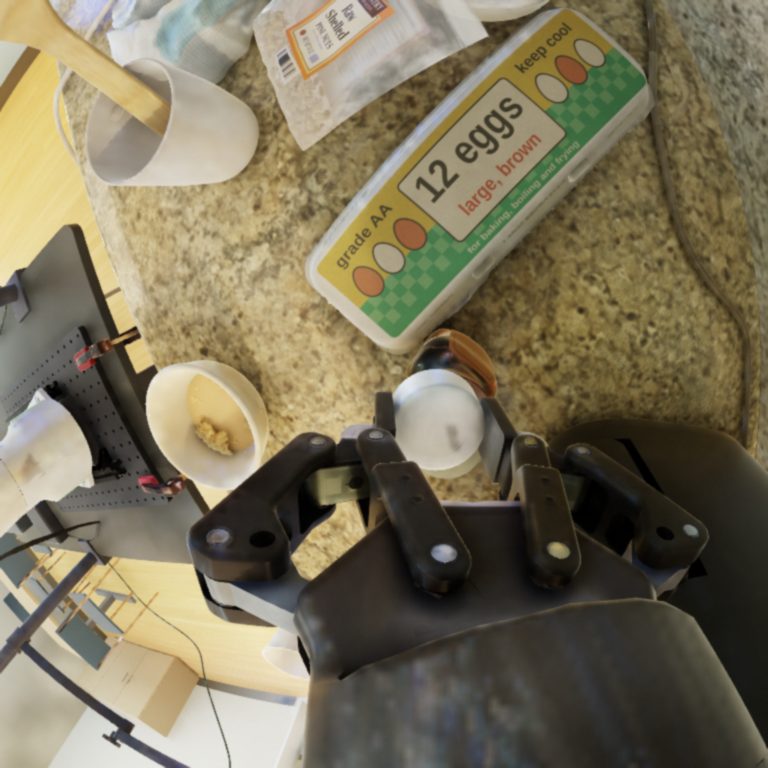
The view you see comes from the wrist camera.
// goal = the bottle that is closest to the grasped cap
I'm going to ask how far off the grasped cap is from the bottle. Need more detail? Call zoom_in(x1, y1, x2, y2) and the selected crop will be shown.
zoom_in(310, 240, 590, 520)
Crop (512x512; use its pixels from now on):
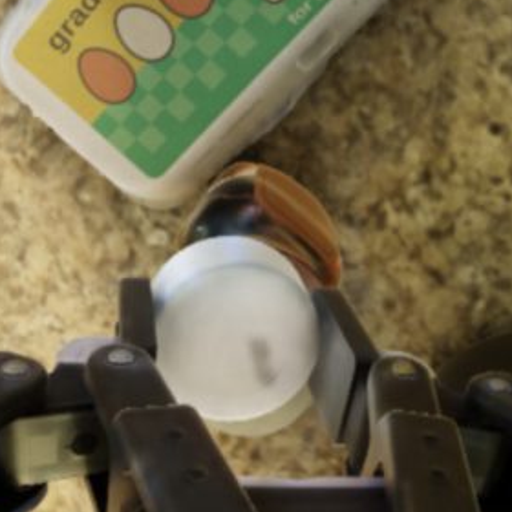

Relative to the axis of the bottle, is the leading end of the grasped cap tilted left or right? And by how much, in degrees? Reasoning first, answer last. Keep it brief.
Leading end at (226, 315)
10 mm back along its center line: (231, 331)
If it were straight, that would be at (223, 335)
The difference has a component of 7.7 px right
At about 4.25 px/mm, that's 7.7 / 4.25 = 1.8 mm
Its tail end leans asin(1.8 / 10) = 10° that way, so its leading end points left
Answer: 10° left

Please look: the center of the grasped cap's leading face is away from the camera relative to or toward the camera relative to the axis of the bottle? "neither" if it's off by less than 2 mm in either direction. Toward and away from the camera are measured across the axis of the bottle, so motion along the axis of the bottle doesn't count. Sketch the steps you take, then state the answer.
Leading end at (226, 315), bottle at (247, 384)
Gap along the axis ≈ 6.3 mm
Pushed straight on, it lands at (228, 304)
Its miss has a component of 76.4 px toward the camera
Scale that way ≈ 3.32 px/mm
Offset = 76.4 / 3.32 = 23.0 mm
Answer: Toward

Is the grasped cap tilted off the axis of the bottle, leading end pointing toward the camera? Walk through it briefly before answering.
Leading end at (226, 315)
10 mm back along its center line: (231, 331)
If it were straight, that would be at (223, 335)
The difference has a component of 4.4 px toward the camera
At about 3.74 px/mm, that's 4.4 / 3.74 = 1.2 mm
Its tail end leans asin(1.2 / 10) = 7° that way, so its leading end points away from the camera
Answer: No
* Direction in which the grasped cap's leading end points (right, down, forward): [0.00, -0.29, 0.96]
